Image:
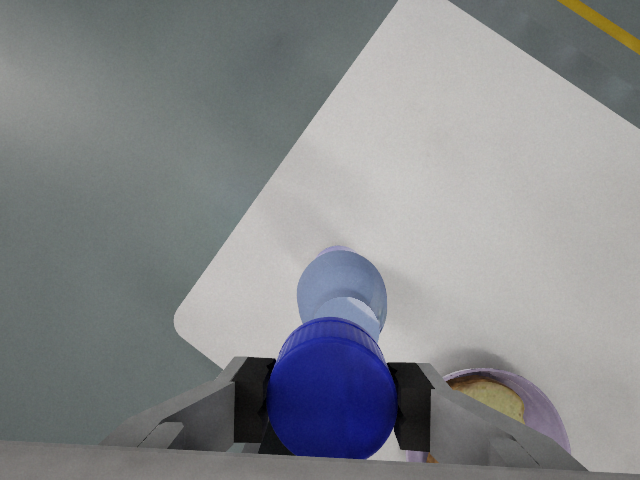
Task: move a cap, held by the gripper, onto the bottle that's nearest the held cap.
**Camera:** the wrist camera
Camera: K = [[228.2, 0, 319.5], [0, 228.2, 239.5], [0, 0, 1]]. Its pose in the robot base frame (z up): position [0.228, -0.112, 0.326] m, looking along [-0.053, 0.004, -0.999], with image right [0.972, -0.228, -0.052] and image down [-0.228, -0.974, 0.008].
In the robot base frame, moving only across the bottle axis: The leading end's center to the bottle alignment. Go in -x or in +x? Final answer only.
+x
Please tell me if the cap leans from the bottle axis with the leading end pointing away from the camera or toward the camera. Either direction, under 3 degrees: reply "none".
none
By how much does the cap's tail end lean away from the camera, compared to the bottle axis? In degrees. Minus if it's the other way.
-1
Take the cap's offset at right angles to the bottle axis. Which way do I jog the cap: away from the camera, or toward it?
toward
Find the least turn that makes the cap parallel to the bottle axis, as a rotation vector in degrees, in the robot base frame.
[1, -1, 0]
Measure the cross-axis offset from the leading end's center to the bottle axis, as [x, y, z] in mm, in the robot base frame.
[7.9, 0.4, 0.0]
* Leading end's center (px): (330, 370)
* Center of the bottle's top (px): (345, 329)
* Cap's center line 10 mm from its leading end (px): (330, 387)
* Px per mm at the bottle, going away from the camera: 1.9
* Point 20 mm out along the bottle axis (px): (348, 348)
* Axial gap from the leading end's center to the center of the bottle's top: 32.6 mm
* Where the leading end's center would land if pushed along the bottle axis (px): (330, 333)
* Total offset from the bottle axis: 7.9 mm
